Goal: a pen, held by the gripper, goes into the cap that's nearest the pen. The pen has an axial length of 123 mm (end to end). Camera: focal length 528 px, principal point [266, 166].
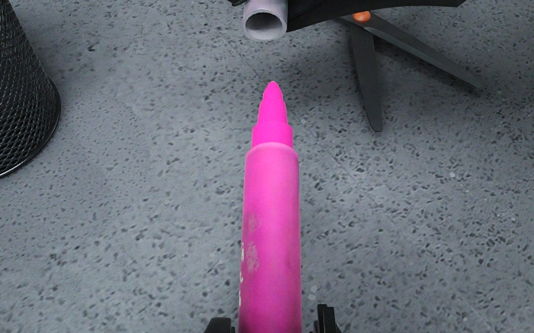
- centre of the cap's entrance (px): [263, 26]
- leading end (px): [272, 82]
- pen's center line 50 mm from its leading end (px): [271, 241]
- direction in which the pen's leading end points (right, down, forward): [0.01, -0.89, 0.46]
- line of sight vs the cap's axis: 44°
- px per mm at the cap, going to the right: 3.0
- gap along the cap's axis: 28.3 mm
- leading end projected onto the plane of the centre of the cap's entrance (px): [275, 15]
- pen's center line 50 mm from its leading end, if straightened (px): [266, 236]
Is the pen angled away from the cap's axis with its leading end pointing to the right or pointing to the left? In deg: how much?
left, 1°
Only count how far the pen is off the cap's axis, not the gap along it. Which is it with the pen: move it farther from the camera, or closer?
Move it farther from the camera, 5.2 mm.
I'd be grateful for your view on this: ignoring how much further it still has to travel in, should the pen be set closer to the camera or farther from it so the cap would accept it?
farther
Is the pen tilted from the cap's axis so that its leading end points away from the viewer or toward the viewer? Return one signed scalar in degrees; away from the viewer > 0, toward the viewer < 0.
-3
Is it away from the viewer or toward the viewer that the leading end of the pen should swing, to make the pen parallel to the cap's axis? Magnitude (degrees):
away, 3°
